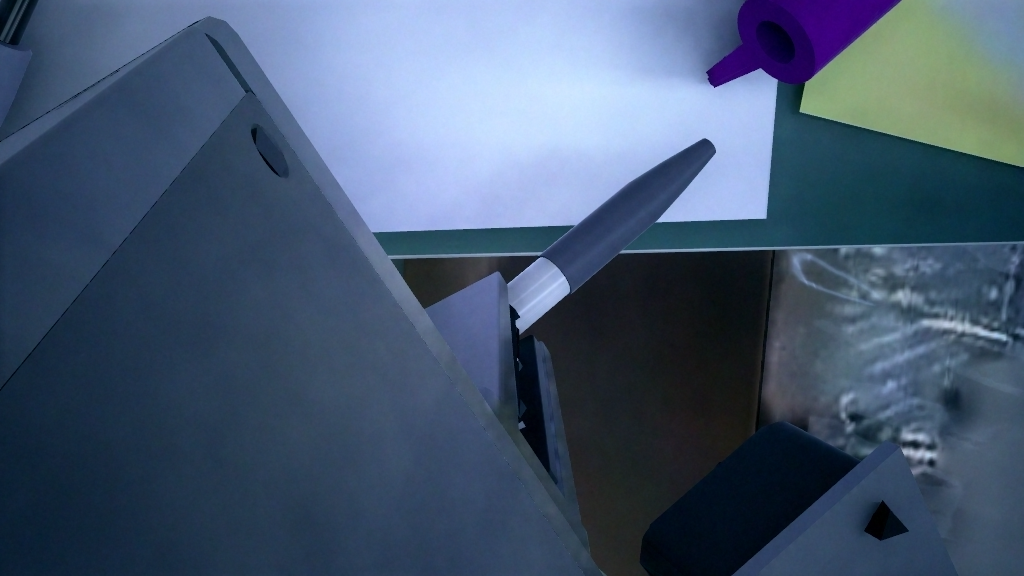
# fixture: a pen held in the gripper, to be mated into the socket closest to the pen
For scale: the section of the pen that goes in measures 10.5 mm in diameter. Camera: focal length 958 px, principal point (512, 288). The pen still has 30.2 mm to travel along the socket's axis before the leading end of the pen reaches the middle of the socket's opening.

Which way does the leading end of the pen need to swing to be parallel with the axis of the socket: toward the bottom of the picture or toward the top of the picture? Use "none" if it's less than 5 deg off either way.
none
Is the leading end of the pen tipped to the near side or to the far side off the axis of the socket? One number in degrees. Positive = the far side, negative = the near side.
+4
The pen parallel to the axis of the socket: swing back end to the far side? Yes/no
yes
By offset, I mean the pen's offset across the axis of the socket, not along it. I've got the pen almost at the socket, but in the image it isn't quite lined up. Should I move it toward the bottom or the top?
top
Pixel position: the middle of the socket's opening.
(775, 42)
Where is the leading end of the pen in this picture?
(709, 145)
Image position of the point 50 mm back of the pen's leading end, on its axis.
(550, 278)
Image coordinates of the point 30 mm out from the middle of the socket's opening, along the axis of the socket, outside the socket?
(686, 117)
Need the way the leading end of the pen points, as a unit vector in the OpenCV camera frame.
[0.74, -0.61, 0.29]
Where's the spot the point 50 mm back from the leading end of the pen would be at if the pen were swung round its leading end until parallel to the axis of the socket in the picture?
(548, 282)
